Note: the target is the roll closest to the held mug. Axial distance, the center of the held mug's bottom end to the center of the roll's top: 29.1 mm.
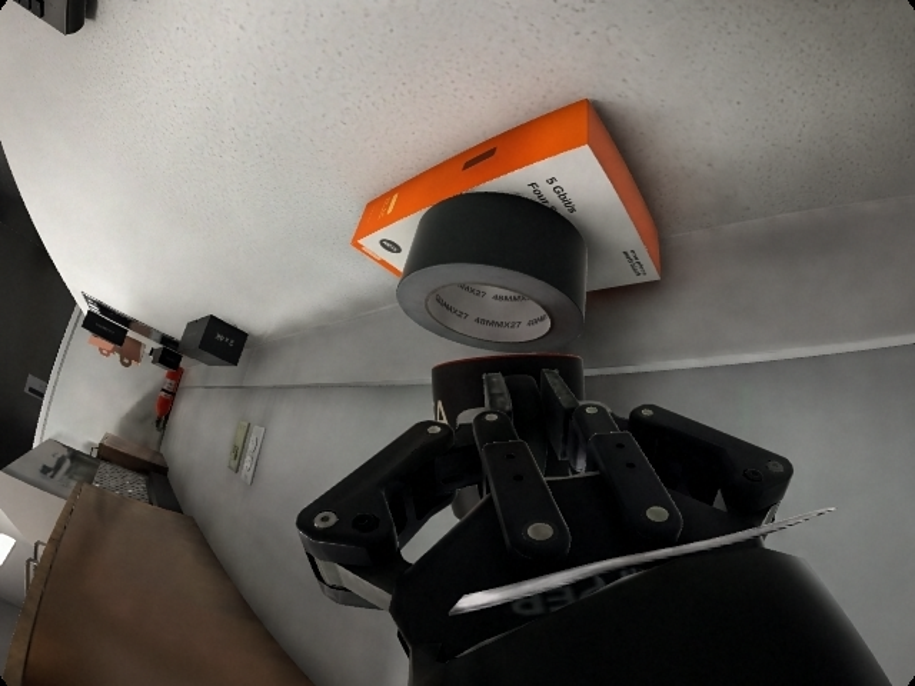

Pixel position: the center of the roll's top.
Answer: (488, 317)
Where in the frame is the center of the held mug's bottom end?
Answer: (507, 365)
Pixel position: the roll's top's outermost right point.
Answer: (581, 334)
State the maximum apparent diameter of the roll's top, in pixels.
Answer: 191 px
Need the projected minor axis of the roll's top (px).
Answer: 84 px
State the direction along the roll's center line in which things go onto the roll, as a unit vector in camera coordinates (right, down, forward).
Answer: [0.20, -0.91, 0.35]
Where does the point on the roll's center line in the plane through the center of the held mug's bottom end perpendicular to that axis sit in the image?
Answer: (479, 361)
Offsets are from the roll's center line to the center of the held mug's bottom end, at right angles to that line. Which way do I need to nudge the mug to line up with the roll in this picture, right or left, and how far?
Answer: Left, 16.0 mm
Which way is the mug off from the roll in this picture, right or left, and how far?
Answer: Right, 16.0 mm
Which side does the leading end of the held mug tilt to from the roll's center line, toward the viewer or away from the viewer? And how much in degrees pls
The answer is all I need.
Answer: toward, 11 degrees
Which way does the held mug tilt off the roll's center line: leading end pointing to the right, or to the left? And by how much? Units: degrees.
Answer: left, 14 degrees
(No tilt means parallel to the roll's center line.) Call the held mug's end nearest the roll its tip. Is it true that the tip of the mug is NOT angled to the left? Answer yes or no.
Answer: no
